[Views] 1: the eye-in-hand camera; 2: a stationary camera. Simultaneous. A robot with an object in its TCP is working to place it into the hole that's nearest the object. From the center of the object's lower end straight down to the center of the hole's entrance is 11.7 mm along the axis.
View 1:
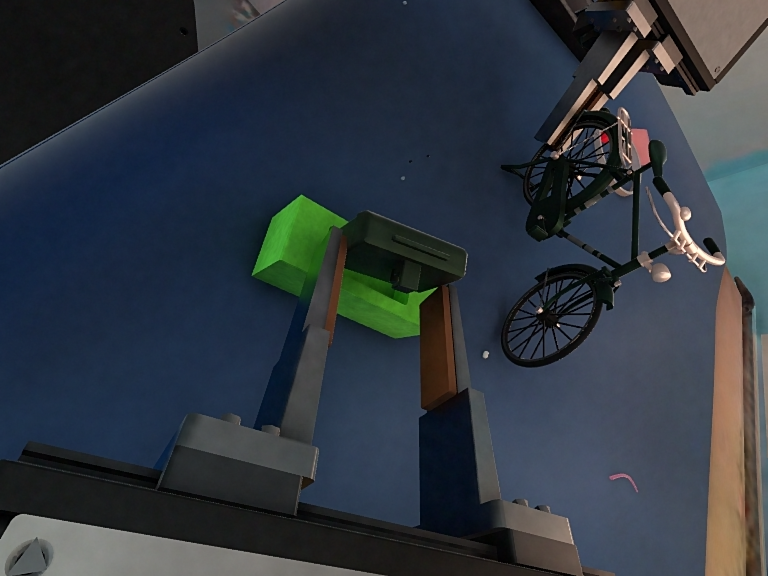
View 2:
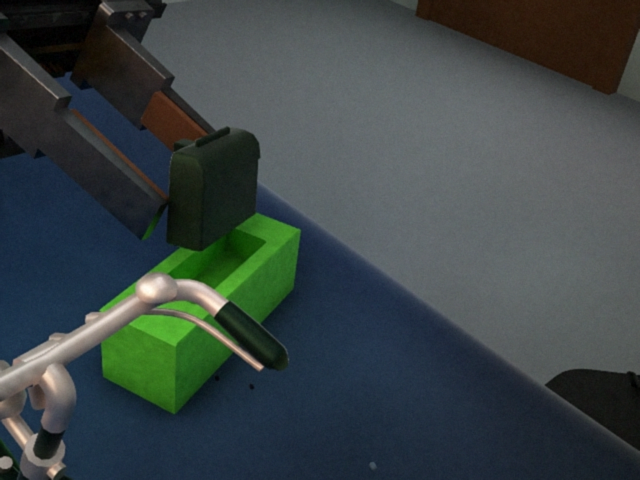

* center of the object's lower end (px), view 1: (379, 263)
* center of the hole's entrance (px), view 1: (370, 267)
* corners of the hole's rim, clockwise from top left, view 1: (330, 224), (413, 271), (406, 306), (318, 262)
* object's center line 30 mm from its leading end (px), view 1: (418, 243)
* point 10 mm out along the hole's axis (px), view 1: (384, 261)
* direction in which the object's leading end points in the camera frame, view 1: [-0.45, 0.17, 0.87]
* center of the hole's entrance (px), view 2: (213, 262)
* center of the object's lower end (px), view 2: (213, 228)
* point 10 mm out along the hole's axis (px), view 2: (214, 239)
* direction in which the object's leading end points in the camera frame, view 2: [-0.12, 0.91, 0.40]
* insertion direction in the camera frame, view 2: [-0.12, 0.82, 0.55]
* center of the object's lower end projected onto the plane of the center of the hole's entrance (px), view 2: (212, 255)
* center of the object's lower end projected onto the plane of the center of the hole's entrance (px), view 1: (362, 269)
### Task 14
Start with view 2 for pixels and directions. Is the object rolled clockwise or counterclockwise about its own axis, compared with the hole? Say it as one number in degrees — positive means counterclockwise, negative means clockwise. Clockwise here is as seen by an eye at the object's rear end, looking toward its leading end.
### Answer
5
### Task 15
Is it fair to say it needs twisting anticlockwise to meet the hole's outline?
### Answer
No
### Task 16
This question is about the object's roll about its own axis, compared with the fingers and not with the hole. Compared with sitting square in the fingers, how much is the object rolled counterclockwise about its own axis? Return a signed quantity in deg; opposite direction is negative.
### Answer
7
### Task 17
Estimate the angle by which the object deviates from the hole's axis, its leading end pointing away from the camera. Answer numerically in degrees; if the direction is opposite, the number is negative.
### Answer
-10
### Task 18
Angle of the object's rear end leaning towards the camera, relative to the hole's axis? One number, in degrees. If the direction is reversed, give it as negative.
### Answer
-10
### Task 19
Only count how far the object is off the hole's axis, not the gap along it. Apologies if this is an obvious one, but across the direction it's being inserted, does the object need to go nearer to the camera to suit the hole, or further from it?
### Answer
nearer
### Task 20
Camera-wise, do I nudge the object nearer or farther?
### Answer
nearer
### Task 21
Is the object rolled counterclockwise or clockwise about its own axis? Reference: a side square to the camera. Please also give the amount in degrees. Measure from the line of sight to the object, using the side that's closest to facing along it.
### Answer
clockwise, 27 deg
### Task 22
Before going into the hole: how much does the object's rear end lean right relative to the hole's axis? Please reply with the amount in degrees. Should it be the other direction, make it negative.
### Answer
1
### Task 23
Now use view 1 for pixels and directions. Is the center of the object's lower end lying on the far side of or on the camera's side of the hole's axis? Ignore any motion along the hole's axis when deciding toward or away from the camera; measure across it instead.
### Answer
camera's side
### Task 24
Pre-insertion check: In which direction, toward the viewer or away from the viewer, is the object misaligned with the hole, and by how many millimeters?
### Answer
Toward the viewer, 4.3 mm
